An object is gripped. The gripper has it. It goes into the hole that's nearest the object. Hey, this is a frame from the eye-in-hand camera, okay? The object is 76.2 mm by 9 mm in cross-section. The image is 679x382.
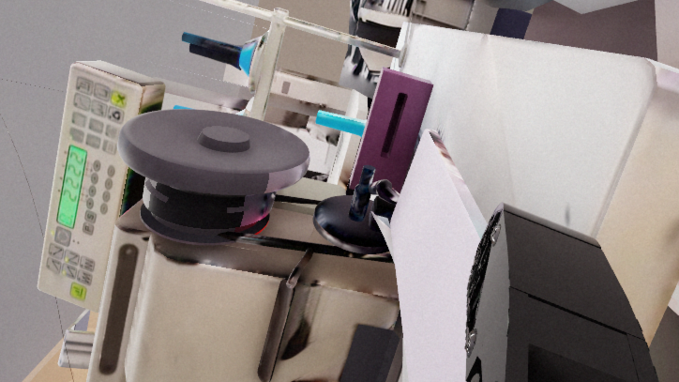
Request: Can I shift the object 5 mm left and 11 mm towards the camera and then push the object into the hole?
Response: Not yet. That move goes the wrong way. Swing the object's rear end 2 degrees towards the camera, pivoting on its leading end. Twist it 2 degrees counterclockwise, as seen from its rear end. Shift the object 5 mm left and 11 mm away from the camera. Then push it straight in.

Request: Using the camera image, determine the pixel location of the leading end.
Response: [412, 176]

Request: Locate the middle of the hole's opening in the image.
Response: [393, 125]

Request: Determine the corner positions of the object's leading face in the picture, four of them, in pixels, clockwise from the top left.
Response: [424, 128], [436, 132], [401, 222], [390, 219]

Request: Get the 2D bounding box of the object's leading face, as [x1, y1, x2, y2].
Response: [390, 128, 436, 222]

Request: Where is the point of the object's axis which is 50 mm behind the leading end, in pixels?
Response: [422, 212]

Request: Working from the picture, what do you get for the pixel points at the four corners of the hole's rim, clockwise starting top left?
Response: [398, 91], [408, 94], [388, 158], [379, 156]

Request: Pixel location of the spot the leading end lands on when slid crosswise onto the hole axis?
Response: [410, 192]

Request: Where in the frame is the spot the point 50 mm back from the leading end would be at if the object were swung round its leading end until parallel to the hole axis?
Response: [422, 209]

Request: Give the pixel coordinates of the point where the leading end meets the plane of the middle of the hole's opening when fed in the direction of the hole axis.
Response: [395, 115]
